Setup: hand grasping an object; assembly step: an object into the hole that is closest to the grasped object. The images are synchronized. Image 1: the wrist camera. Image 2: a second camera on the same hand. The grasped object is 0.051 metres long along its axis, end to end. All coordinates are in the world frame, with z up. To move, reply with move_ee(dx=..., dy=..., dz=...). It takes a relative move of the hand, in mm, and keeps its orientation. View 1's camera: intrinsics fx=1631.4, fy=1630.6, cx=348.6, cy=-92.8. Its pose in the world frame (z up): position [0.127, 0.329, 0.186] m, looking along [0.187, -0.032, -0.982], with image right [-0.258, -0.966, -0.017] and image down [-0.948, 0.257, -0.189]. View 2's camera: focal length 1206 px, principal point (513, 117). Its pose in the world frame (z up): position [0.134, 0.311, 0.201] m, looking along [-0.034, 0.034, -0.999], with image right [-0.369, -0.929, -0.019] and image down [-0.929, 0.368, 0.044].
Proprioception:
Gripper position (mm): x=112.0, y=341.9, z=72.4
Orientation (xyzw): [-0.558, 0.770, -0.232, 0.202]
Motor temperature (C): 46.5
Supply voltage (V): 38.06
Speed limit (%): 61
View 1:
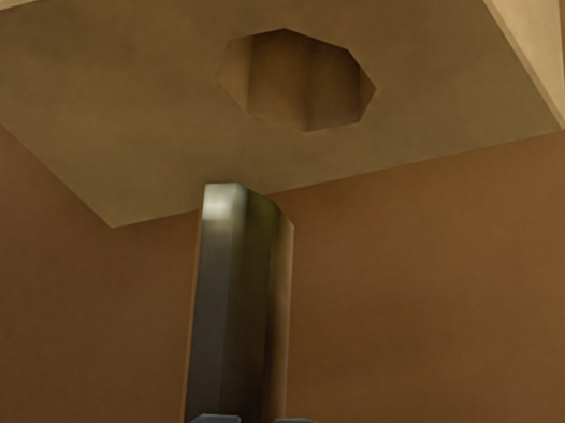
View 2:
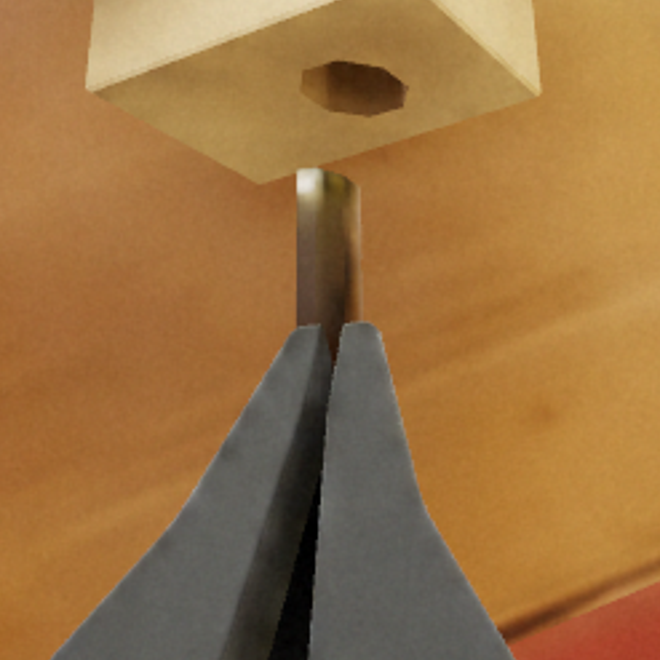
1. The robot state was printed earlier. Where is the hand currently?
x=112.0, y=341.9, z=72.4
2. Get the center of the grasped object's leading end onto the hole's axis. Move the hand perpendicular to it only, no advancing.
move_ee(dx=-1.0, dy=-3.1, dz=-0.2)
